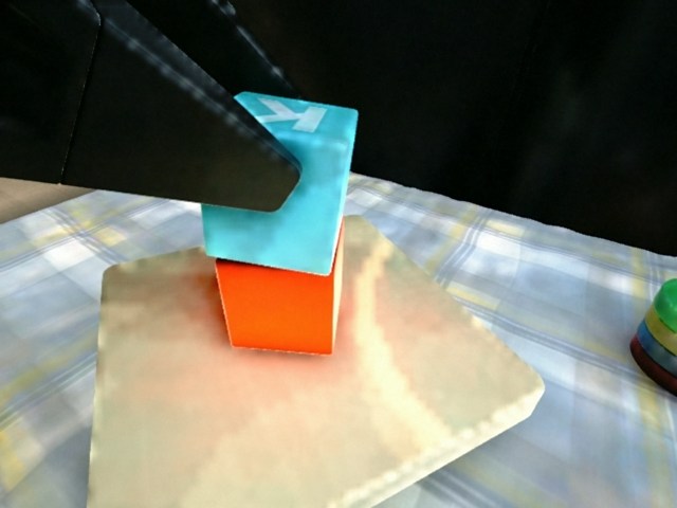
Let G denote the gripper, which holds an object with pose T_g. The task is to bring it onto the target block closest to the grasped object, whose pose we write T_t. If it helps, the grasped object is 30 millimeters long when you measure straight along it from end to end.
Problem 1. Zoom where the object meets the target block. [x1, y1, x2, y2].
[120, 70, 400, 350]
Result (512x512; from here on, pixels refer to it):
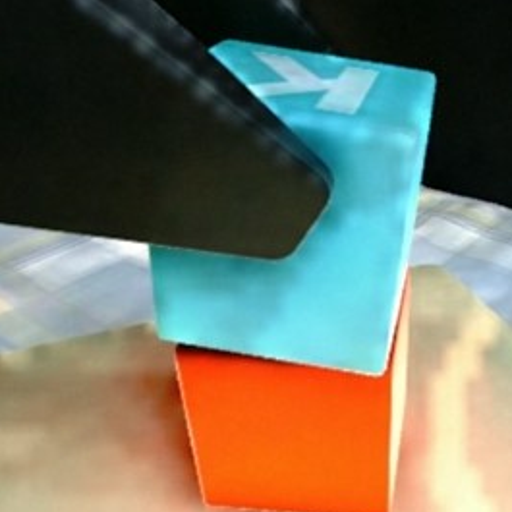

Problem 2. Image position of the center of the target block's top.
[303, 299]

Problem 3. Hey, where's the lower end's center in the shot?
[296, 300]

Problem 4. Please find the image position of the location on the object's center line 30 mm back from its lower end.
[305, 84]

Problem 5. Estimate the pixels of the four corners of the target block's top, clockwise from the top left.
[234, 248], [410, 259], [394, 366], [168, 350]

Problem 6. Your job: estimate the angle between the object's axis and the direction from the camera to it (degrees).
57 deg

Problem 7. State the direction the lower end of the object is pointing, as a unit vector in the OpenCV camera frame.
[-0.13, 0.81, 0.57]

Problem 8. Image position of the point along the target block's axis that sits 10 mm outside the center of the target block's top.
[299, 237]

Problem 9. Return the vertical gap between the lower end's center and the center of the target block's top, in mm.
1.5 mm

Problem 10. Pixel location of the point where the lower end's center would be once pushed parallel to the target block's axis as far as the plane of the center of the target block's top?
[296, 309]

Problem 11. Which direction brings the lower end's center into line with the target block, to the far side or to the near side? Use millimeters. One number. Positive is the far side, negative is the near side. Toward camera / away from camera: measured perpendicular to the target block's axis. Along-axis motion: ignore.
2.6

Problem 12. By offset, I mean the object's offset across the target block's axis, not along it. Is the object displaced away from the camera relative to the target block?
No

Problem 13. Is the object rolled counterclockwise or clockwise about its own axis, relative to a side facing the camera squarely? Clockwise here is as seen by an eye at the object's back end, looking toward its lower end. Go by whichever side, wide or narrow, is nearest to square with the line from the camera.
Clockwise

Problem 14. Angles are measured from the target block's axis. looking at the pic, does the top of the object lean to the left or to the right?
right

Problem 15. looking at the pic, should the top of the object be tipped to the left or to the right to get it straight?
left

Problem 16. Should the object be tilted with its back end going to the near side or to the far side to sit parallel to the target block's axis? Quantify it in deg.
Far side, 2 deg

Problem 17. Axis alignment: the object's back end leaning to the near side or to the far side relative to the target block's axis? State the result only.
Near side
